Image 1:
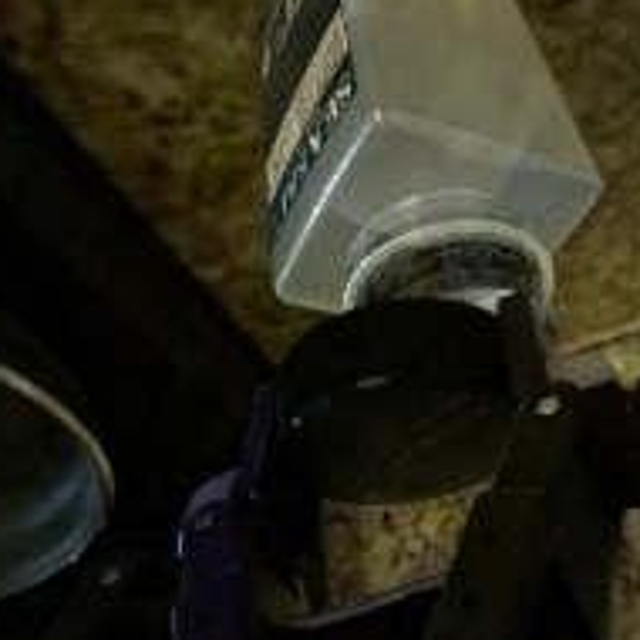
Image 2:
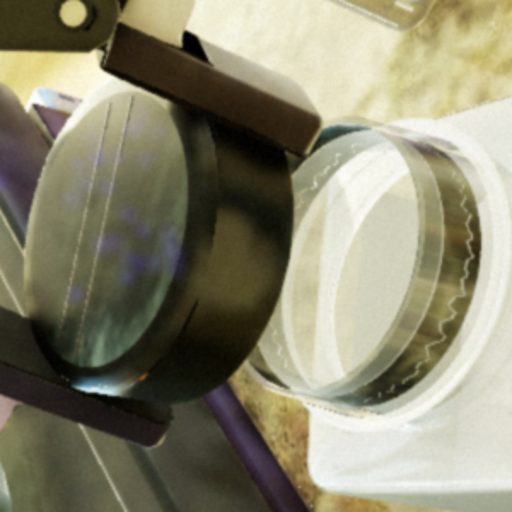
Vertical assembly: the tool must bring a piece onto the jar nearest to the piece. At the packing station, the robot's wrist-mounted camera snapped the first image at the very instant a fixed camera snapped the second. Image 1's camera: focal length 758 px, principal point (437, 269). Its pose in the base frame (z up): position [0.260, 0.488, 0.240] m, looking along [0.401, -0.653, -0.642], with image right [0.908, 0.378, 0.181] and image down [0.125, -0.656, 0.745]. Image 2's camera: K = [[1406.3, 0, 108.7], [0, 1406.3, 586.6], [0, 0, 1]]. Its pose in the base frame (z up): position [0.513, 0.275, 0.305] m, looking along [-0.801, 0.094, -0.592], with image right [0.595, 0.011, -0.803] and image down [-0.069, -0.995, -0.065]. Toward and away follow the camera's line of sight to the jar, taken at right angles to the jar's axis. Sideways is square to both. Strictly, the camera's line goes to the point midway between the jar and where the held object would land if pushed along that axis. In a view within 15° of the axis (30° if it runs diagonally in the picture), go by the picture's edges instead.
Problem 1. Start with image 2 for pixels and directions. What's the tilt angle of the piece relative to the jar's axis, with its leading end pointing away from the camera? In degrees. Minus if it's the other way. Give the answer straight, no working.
-1

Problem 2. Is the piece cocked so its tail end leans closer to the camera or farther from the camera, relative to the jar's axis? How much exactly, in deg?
1° farther

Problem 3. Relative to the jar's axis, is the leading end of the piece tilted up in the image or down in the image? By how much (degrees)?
1° up

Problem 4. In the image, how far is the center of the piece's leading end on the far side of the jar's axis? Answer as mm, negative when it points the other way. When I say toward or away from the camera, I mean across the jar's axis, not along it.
19.6
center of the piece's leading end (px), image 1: (401, 372)
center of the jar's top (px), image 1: (462, 348)
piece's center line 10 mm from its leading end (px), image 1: (407, 411)
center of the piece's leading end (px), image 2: (192, 252)
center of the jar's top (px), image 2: (317, 258)
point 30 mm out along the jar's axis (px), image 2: (183, 220)
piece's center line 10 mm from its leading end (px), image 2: (147, 241)
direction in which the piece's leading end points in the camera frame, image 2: [0.82, 0.05, 0.57]
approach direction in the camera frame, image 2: [0.80, 0.06, 0.59]
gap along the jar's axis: 11.7 mm
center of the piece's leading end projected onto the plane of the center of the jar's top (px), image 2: (240, 265)
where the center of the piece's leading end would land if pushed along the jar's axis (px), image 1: (393, 331)
